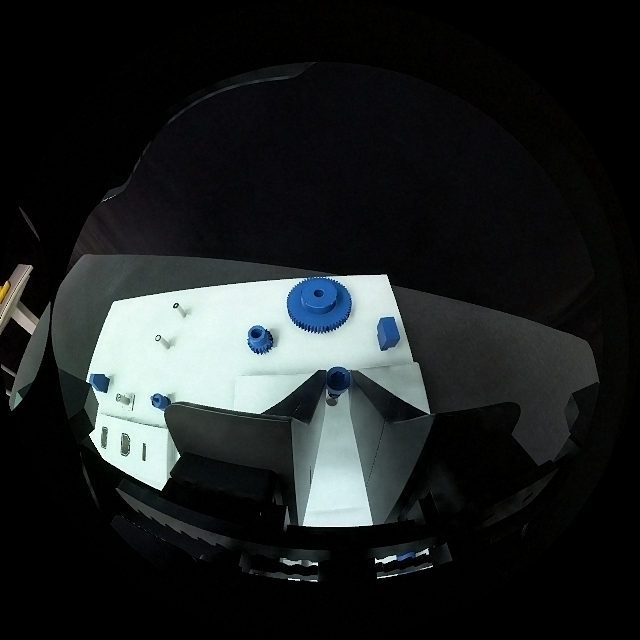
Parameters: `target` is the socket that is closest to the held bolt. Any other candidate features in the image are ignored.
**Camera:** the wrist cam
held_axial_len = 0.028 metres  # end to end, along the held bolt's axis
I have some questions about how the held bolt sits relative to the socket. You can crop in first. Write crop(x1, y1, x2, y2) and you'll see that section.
crop(280, 360, 380, 460)
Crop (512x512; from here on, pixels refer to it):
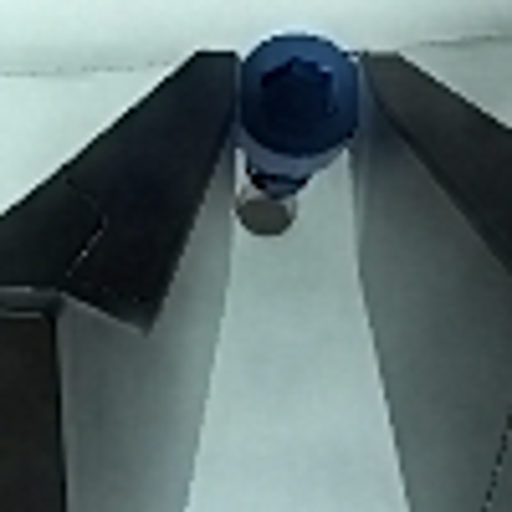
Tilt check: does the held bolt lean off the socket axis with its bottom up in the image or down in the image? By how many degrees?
0°
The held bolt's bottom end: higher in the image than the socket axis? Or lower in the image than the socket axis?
Lower
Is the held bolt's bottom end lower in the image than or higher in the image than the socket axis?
Lower
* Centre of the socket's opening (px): (267, 205)
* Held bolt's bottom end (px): (278, 164)
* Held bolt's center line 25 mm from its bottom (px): (295, 103)
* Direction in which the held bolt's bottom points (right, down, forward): [-0.01, 0.54, 0.84]
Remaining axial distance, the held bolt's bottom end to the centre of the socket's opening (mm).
Can't tell exactly when looking along the axis: probably 22 to 40 mm. A look from the side would settle it.
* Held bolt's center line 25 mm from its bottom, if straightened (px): (293, 102)
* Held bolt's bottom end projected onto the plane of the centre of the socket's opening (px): (265, 217)
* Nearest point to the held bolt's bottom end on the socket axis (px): (280, 150)
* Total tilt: 1°
